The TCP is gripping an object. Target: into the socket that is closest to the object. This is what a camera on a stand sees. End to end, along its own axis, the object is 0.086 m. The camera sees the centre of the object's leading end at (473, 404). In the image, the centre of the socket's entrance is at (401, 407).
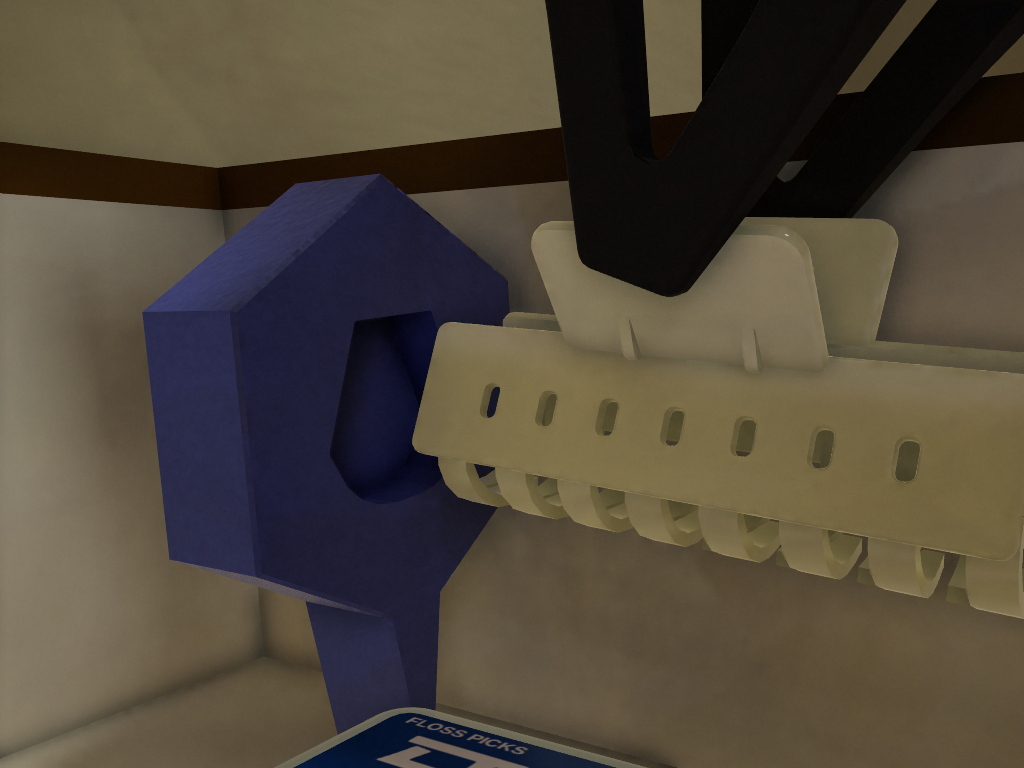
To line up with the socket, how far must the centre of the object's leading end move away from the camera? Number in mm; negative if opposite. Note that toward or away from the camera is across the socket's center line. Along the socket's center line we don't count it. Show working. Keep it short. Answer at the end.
Leading end at (473, 404), socket at (401, 407)
Gap along the axis ≈ 12.1 mm
Pushed straight in, it lands at (418, 401)
Its miss has a component of 16.1 px away from the camera
Scale that way ≈ 3.82 px/mm
Offset = 16.1 / 3.82 = 4.2 mm
Answer: -4.2
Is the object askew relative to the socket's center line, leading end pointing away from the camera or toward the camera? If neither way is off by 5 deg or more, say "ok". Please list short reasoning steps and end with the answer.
If it were straight, the object would be seen about 53° from end-on
It's seen about 53° from end-on
Its tail end leans 53 - 53 = 0°
Answer: ok
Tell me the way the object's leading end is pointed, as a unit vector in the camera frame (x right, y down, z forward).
[-0.82, -0.10, 0.57]
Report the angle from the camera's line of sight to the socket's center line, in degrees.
49 deg
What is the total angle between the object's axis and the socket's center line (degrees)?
4 deg
